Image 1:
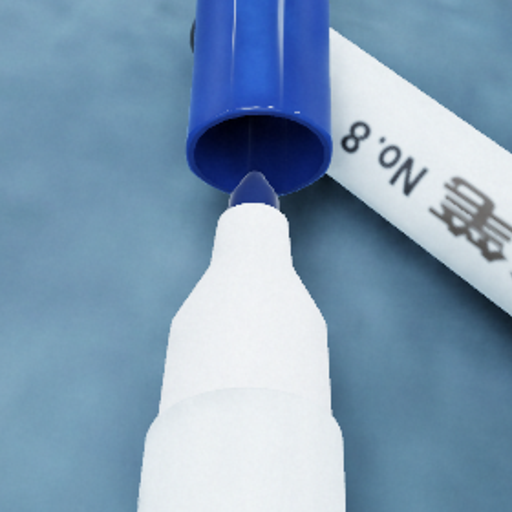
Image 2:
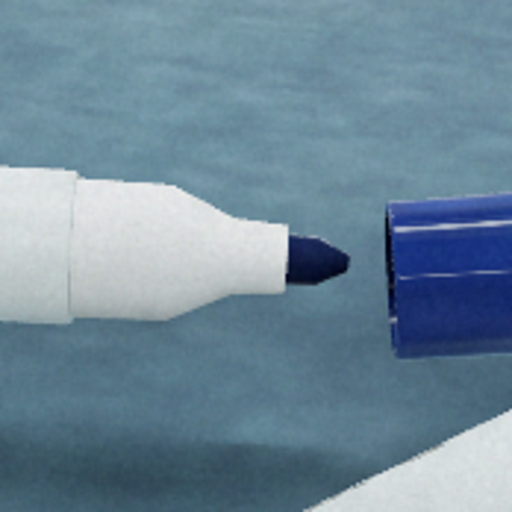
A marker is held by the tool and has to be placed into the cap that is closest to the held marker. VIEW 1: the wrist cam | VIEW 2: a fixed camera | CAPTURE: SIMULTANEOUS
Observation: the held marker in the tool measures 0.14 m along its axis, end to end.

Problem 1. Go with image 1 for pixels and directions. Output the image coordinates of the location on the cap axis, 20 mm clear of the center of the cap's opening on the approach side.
(254, 348)
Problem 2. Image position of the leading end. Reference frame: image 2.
(348, 262)
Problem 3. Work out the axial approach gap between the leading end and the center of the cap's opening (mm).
3.9
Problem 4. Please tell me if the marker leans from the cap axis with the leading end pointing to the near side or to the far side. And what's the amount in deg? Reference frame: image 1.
7° to the far side
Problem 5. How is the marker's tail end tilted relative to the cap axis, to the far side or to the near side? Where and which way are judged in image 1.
near side
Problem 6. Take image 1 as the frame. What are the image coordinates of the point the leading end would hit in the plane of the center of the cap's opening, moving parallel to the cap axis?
(255, 143)
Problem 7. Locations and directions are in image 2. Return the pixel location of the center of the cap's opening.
(390, 281)
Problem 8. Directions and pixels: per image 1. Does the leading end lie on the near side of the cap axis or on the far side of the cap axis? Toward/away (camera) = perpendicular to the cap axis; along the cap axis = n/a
near side
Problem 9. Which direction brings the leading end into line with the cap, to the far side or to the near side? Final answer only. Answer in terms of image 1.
far side
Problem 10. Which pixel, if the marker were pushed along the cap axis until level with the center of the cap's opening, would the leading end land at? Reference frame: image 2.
(389, 260)
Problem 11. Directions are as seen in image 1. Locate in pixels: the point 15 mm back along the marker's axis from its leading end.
(249, 312)
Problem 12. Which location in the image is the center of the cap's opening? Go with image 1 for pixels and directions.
(259, 155)
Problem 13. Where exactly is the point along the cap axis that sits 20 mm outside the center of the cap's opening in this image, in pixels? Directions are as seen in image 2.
(181, 295)
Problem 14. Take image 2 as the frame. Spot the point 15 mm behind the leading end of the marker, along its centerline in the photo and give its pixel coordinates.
(190, 254)
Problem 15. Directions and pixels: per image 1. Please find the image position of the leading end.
(254, 176)
